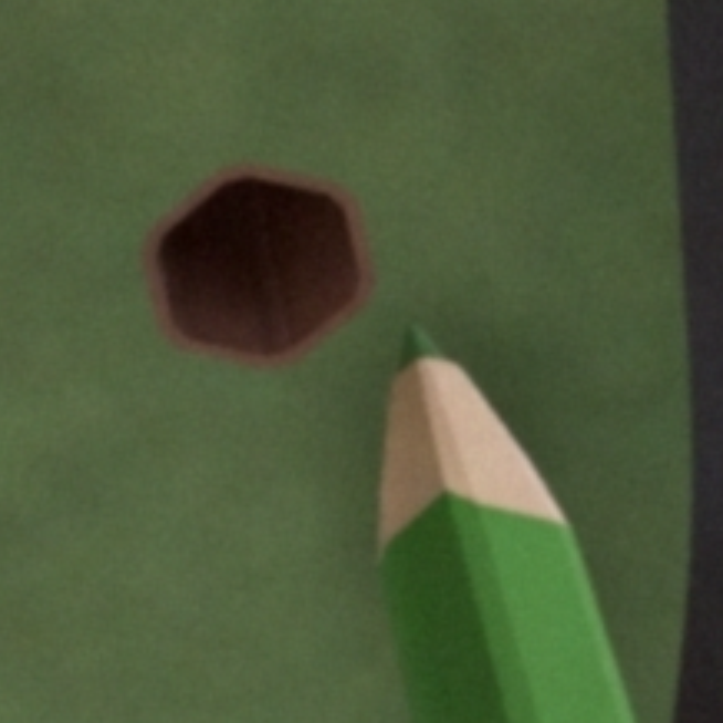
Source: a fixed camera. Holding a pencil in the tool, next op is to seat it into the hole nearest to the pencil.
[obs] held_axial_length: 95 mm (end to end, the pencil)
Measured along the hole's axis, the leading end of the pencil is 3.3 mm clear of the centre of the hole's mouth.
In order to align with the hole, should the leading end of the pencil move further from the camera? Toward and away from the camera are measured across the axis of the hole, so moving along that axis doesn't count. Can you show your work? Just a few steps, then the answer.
Leading end at (411, 328), hole at (257, 267)
Gap along the axis ≈ 3.3 mm
Pushed straight in, it lands at (401, 290)
Its miss has a component of 55.1 px further from the camera
Scale that way ≈ 19.74 px/mm
Offset = 55.1 / 19.74 = 2.8 mm
Final answer: no
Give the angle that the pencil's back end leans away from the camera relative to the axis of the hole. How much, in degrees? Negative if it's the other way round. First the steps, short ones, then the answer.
If it were straight, the pencil would be seen about 31° from end-on
It's seen about 30° from end-on
Its back end leans 31 - 30 = 1° nearer to the camera, so its leading end points further from the camera
Final answer: -1
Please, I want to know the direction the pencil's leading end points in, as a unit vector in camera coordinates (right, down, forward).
[0.08, -0.53, 0.85]
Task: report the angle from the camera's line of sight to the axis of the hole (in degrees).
30
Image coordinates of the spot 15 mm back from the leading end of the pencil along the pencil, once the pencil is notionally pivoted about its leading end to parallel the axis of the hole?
(462, 520)
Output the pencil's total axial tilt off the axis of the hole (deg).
1
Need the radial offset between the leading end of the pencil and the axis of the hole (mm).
6.4
